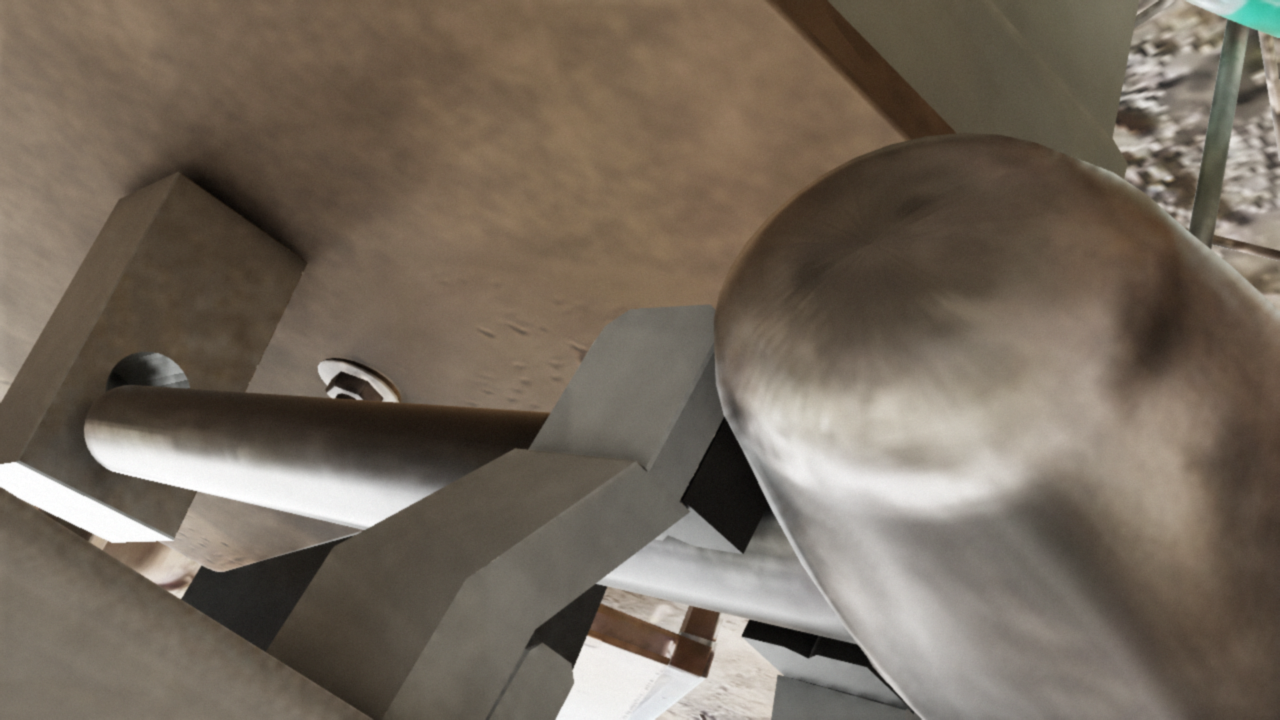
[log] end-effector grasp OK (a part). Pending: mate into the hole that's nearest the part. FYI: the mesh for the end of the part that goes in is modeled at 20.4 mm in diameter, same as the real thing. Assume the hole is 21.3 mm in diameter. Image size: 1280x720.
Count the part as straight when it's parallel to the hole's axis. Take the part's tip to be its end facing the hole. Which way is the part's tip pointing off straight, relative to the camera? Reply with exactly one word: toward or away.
away
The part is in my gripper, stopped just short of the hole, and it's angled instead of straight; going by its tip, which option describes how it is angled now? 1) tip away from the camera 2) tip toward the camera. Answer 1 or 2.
1
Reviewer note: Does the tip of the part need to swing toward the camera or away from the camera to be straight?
The tip needs to swing 7° toward the camera.
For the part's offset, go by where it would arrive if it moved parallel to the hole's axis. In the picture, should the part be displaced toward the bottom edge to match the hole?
No
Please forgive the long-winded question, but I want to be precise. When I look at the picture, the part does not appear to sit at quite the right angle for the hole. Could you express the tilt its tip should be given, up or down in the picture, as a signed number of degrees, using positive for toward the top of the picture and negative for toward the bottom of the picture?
-6°
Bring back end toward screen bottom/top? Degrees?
Toward screen top, 6°
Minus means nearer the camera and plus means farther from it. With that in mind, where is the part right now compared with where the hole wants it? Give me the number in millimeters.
-14.2 mm
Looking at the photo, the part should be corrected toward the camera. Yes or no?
No
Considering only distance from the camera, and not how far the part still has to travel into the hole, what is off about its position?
It is too close to the camera
